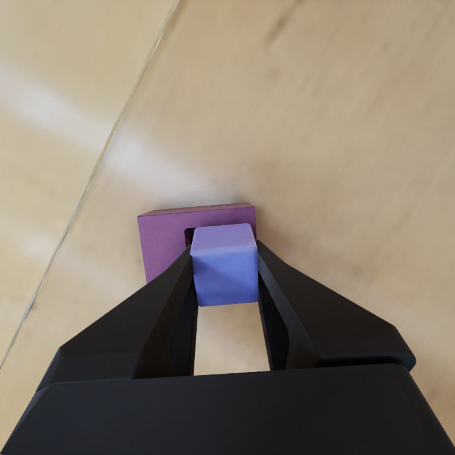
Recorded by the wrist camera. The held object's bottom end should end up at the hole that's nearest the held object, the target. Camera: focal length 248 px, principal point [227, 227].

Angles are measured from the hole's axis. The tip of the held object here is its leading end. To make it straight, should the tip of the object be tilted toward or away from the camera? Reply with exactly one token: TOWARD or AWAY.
AWAY
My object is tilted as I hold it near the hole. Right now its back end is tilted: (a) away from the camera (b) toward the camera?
a
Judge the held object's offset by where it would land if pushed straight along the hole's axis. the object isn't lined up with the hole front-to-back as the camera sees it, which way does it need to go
back, away from the camera
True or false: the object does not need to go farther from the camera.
False
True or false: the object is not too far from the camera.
True
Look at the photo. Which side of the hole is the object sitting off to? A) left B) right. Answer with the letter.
B
